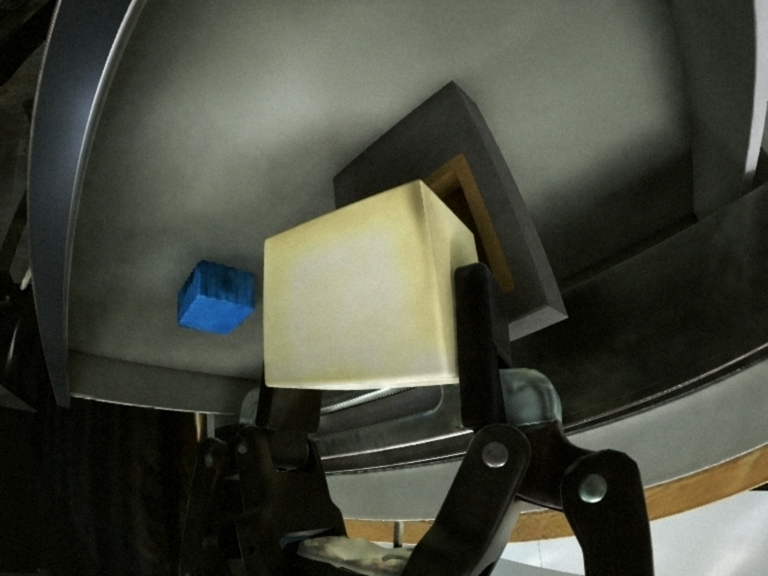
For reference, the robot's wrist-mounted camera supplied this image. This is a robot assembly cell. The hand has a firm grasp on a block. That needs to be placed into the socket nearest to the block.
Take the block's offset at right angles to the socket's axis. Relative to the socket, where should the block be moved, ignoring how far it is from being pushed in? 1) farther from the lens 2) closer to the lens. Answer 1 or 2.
1

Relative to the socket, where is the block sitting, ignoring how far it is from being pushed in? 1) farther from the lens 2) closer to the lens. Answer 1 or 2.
2

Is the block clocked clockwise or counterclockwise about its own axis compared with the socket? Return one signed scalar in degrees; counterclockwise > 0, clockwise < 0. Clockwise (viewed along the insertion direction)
-10

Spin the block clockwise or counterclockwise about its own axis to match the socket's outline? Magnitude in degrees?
10 degrees counterclockwise

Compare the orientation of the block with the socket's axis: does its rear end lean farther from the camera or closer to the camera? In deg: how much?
13 degrees closer

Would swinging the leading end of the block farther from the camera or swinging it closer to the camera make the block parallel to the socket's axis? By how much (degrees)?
13 degrees closer
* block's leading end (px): (407, 317)
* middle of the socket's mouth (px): (412, 256)
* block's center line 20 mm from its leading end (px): (375, 307)
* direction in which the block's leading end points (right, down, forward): [0.52, 0.21, 0.83]
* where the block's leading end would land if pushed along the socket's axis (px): (424, 322)
